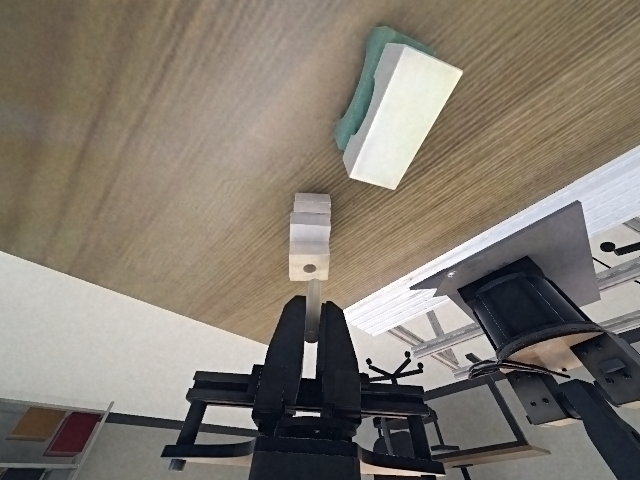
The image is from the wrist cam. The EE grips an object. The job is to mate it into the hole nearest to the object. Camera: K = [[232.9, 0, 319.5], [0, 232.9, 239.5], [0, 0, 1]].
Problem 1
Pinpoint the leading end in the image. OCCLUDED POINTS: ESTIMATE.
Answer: [315, 283]
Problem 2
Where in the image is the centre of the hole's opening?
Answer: [309, 268]
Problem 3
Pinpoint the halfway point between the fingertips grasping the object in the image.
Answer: [313, 308]
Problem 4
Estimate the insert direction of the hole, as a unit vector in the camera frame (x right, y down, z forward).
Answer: [-0.06, -0.66, 0.75]
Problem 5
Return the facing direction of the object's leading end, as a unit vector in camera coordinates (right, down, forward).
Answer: [0.02, -0.41, 0.91]
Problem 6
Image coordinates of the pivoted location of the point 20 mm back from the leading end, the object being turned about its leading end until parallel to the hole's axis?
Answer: [316, 308]
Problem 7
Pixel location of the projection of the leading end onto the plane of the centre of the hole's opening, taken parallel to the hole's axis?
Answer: [314, 269]
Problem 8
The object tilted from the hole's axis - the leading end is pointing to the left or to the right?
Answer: Right
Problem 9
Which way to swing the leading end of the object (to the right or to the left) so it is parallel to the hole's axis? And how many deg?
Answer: 4° left
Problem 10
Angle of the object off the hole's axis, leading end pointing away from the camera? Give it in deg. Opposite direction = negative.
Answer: 17
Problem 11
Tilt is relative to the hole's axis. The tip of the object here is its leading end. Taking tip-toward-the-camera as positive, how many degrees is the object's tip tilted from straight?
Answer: -17 degrees
